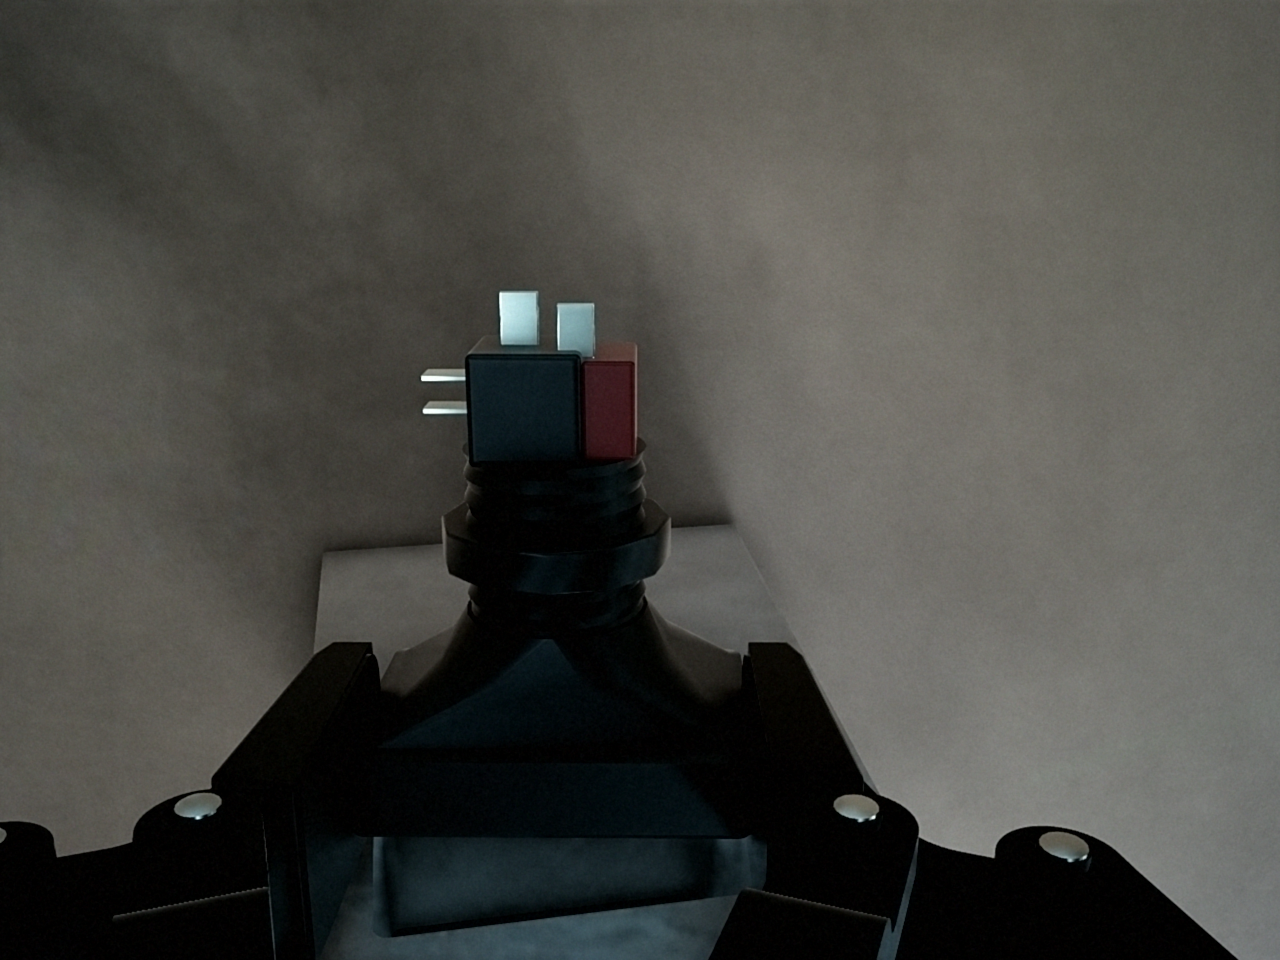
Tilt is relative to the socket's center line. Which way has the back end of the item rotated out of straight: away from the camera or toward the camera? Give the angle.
Away from the camera, 11°
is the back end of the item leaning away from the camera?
yes
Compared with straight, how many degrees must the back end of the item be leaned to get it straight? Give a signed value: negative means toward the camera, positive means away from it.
-11°
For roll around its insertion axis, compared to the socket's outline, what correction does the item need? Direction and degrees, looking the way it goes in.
Counterclockwise 11°
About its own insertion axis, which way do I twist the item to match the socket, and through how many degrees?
Counterclockwise, through 11 degrees.
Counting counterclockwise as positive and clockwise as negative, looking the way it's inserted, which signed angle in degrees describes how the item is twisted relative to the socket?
-11°
